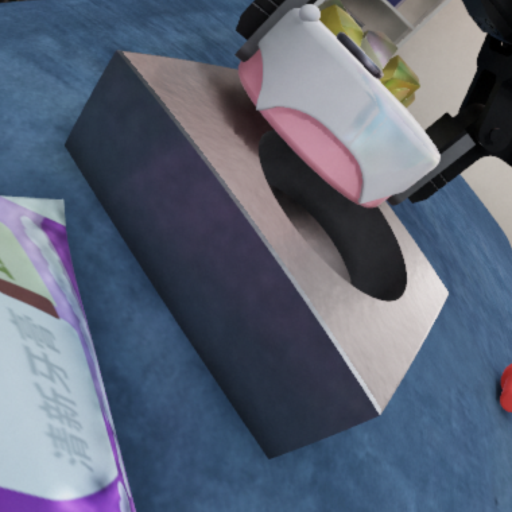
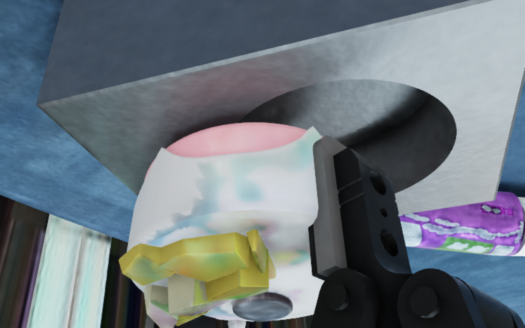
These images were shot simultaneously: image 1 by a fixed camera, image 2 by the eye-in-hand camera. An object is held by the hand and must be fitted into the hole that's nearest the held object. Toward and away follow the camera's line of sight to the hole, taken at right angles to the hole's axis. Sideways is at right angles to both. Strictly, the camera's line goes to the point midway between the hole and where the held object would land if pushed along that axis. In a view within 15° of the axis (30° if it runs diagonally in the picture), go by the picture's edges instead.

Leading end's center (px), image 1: (310, 132)
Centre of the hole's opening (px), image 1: (340, 208)
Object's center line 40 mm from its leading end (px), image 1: (395, 56)
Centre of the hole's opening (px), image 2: (337, 156)
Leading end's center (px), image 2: (254, 191)
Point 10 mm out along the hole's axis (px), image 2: (341, 183)
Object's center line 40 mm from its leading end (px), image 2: (254, 316)
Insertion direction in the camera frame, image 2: [-0.04, -0.85, 0.53]
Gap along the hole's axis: 8 mm
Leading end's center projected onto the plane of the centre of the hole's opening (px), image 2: (253, 169)
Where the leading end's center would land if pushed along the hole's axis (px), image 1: (295, 147)
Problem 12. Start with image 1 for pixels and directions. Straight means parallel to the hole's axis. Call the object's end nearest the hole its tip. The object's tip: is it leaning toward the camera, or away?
toward
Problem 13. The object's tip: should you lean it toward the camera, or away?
away
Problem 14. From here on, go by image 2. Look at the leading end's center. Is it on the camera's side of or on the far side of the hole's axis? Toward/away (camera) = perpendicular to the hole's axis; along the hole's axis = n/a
Far side
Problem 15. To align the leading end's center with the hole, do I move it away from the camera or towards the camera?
Towards
